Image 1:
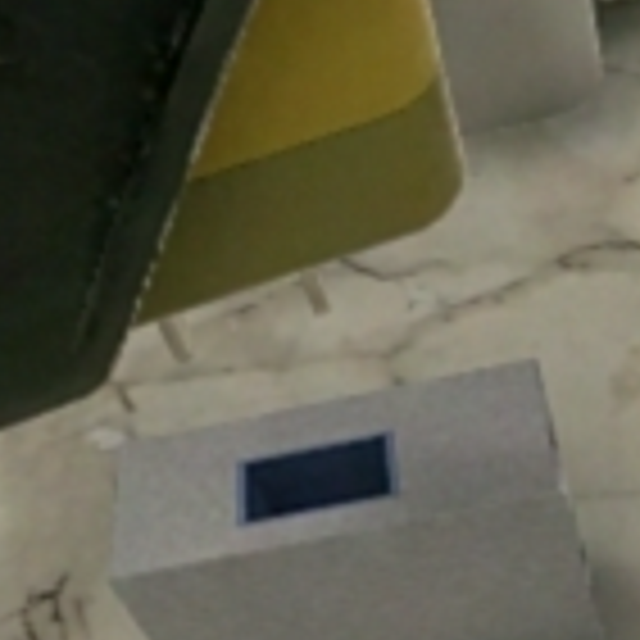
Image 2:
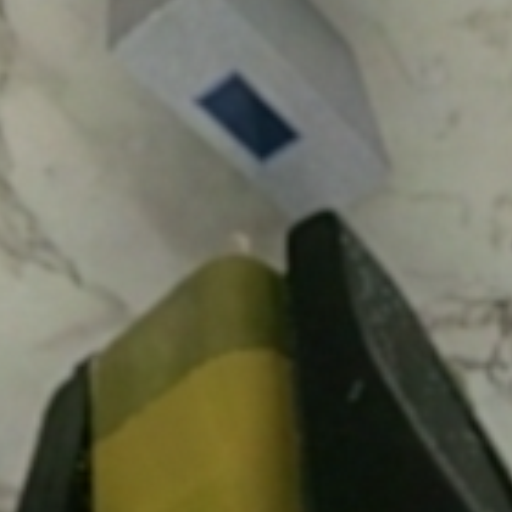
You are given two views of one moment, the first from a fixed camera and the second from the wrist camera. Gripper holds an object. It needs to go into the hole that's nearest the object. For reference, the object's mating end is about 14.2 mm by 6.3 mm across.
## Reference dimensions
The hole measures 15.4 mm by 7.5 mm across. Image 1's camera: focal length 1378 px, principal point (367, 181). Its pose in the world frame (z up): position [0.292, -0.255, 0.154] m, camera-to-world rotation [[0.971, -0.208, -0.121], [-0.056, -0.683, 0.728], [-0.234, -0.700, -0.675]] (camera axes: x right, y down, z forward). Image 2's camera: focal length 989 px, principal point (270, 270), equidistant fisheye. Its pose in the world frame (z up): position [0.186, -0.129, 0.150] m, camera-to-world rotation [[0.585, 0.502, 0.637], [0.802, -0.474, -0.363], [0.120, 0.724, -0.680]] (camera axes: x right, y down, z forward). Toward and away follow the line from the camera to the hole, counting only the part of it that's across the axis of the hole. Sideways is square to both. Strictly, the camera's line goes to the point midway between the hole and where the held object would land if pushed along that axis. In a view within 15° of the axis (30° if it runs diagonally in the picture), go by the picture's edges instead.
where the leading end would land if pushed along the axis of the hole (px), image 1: (328, 488)
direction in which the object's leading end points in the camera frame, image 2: [-0.12, -0.74, 0.66]
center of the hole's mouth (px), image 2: (249, 119)
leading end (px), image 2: (267, 261)
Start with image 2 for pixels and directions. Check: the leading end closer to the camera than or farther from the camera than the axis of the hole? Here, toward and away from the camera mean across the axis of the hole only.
farther
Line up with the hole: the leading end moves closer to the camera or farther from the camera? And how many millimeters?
closer, 1.8 mm
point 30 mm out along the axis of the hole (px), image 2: (274, 269)
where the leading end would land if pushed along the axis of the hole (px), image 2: (246, 129)
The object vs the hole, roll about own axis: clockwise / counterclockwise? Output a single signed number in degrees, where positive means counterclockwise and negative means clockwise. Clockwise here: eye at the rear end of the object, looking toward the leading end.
10
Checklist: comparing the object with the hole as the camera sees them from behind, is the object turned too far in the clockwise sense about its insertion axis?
No
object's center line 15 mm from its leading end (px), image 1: (203, 209)
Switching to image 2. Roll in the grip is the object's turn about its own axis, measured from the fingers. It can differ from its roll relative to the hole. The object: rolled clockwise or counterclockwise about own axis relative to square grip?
counterclockwise
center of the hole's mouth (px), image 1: (315, 478)
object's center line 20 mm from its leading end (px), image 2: (289, 390)
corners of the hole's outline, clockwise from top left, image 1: (244, 463), (385, 434), (391, 494), (244, 524)
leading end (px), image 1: (252, 324)
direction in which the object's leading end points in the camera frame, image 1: [0.21, 0.70, 0.69]
